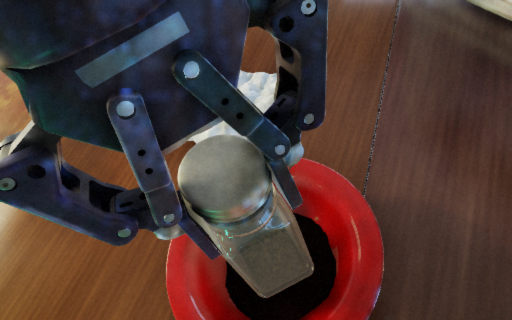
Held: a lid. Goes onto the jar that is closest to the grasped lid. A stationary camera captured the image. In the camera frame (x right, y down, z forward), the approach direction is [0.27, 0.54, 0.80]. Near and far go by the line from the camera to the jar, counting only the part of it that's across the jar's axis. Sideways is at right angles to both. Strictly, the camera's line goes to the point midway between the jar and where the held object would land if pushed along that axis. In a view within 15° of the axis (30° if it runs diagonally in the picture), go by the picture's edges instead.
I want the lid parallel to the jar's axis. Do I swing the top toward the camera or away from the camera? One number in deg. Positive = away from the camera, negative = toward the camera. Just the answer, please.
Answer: 4
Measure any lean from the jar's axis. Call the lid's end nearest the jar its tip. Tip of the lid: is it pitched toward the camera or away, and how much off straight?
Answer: Away, 4°
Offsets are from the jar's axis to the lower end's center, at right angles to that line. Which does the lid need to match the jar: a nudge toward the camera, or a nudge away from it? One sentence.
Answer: It needs a nudge toward the camera.
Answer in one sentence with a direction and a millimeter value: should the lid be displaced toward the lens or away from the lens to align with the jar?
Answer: It should be displaced 4 mm toward the lens.
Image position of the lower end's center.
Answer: [226, 181]
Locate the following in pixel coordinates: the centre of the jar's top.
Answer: [230, 188]
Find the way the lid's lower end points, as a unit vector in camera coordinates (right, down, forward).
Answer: [0.24, 0.50, 0.83]
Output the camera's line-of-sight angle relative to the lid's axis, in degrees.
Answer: 33°
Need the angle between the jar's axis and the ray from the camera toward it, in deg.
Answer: 35°
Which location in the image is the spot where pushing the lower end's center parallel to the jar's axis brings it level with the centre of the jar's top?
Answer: [227, 183]
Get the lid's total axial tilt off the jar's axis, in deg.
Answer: 4°
